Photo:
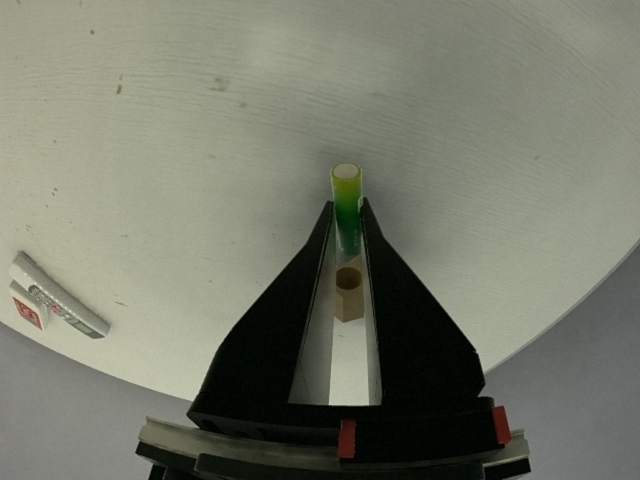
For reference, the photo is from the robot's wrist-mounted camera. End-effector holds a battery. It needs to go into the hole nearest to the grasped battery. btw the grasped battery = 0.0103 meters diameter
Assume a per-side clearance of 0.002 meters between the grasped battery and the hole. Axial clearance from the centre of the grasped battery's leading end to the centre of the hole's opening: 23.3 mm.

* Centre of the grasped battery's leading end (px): (351, 248)
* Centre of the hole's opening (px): (348, 278)
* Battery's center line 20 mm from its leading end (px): (349, 218)
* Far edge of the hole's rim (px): (348, 267)
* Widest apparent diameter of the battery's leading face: 22 px
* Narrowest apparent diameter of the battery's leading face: 18 px
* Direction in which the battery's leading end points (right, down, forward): [0.12, 0.59, 0.80]
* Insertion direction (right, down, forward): [0.06, 0.71, 0.70]
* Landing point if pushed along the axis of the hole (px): (350, 280)
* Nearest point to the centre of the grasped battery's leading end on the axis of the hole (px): (348, 245)
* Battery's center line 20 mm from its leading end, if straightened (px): (351, 212)

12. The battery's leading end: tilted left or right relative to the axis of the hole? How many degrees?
3° right

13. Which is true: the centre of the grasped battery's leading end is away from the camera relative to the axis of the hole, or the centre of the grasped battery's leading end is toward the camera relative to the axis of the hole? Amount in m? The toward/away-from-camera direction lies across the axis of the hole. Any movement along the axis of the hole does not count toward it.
0.0015 m toward

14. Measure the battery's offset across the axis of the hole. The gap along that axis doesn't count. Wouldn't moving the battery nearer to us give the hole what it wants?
No

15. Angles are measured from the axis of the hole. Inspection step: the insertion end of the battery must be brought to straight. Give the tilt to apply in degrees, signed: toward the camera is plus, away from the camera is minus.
9°
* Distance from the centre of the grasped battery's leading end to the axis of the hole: 0.0021 m
